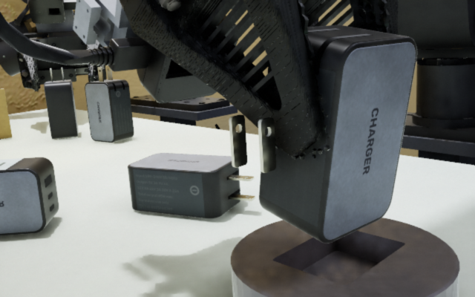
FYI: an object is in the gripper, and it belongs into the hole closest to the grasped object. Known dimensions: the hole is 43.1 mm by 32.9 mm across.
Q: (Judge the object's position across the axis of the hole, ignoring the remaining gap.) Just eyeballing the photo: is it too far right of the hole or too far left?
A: It's too far left.
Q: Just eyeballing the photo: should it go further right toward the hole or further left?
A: It should go further right.
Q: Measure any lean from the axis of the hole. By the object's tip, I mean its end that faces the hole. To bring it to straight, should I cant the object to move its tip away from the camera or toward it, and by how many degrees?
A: Tip toward the camera, 7°
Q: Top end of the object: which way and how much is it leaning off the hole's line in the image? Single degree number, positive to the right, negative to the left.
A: 8°
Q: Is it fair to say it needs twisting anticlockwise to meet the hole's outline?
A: Yes
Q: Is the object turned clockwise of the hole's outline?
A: Yes.
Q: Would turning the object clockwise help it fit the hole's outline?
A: No.
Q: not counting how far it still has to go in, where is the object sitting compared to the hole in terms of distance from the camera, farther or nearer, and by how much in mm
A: nearer, 6.9 mm
